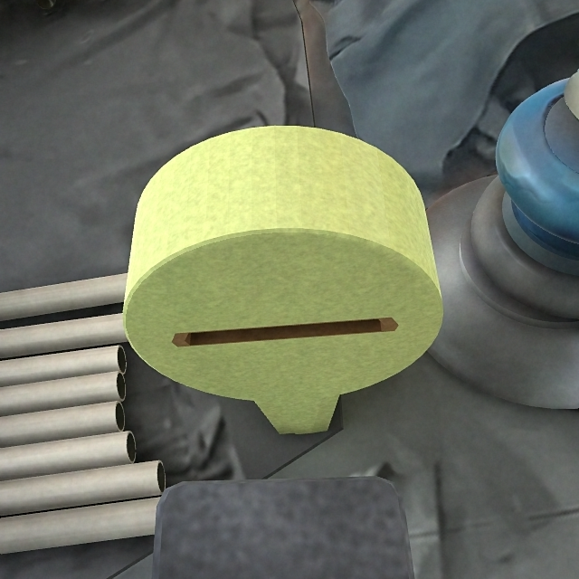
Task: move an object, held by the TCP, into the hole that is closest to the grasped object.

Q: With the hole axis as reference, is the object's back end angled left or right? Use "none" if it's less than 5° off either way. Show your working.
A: Leading end at (280, 478)
20 mm back along its center line: (283, 562)
If it were straight, that would be at (282, 562)
The difference has a component of 1.4 px right
At about 4.33 px/mm, that's 1.4 / 4.33 = 0.3 mm
Its back end leans asin(0.3 / 20) = 1° that way, so its leading end points left
Answer: none
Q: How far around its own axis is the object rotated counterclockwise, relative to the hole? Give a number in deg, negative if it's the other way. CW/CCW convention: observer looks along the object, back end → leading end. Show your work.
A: Across its leading end, its midline runs from (168, 481) to (390, 475)
Matched to the hole, that would run from (170, 486) to (391, 469)
So it's rolled about 8° clockwise
Answer: -8
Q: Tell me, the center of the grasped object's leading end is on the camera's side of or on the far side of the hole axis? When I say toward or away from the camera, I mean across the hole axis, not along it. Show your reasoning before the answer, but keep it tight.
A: Leading end at (280, 478), hole at (283, 332)
Gap along the axis ≈ 51.6 mm
Pushed straight in, it lands at (276, 305)
Its miss has a component of 27.0 px towards the camera
Scale that way ≈ 1.82 px/mm
Offset = 27.0 / 1.82 = 14.8 mm
Answer: Camera's side
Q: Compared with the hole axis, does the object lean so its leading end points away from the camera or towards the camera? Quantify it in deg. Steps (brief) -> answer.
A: Leading end at (280, 478)
20 mm back along its center line: (283, 562)
If it were straight, that would be at (282, 562)
The difference has a component of 0.2 px towards the camera
At about 1.12 px/mm, that's 0.2 / 1.12 = 0.2 mm
Its back end leans asin(0.2 / 20) = 1° that way, so its leading end points away from the camera
Answer: Away, 1°
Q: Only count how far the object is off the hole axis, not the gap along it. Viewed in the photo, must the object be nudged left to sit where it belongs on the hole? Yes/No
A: No
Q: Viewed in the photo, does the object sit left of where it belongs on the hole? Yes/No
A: Yes
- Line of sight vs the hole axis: 58°
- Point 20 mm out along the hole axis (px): (285, 390)
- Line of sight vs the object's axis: 69°
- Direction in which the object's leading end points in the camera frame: [-0.04, -0.81, 0.58]
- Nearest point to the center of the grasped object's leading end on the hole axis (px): (288, 498)
